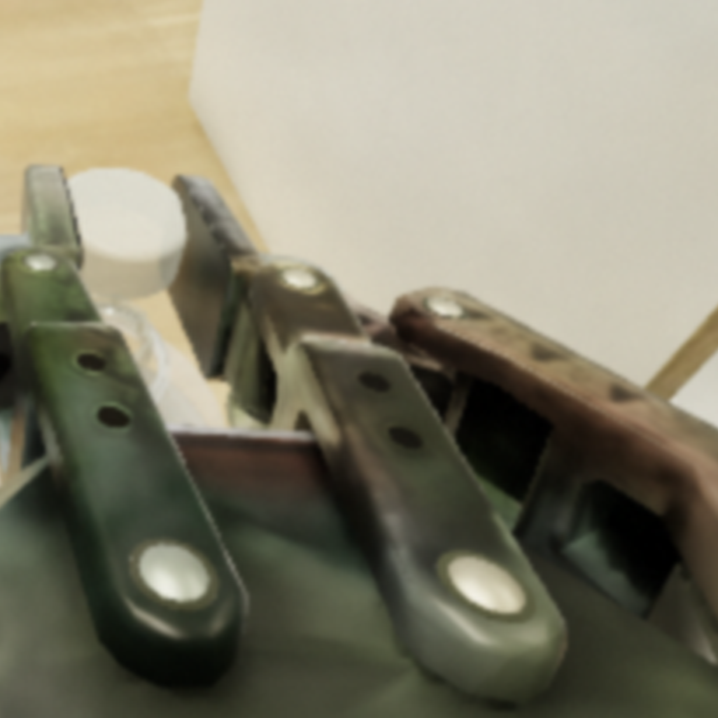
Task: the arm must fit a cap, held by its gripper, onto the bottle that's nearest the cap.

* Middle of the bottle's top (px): (105, 329)
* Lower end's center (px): (113, 250)
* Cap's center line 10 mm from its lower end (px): (122, 212)
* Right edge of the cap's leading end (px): (179, 262)
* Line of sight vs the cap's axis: 46°
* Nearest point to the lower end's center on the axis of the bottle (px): (113, 253)
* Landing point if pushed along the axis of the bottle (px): (106, 326)
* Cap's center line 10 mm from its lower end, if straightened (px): (116, 215)
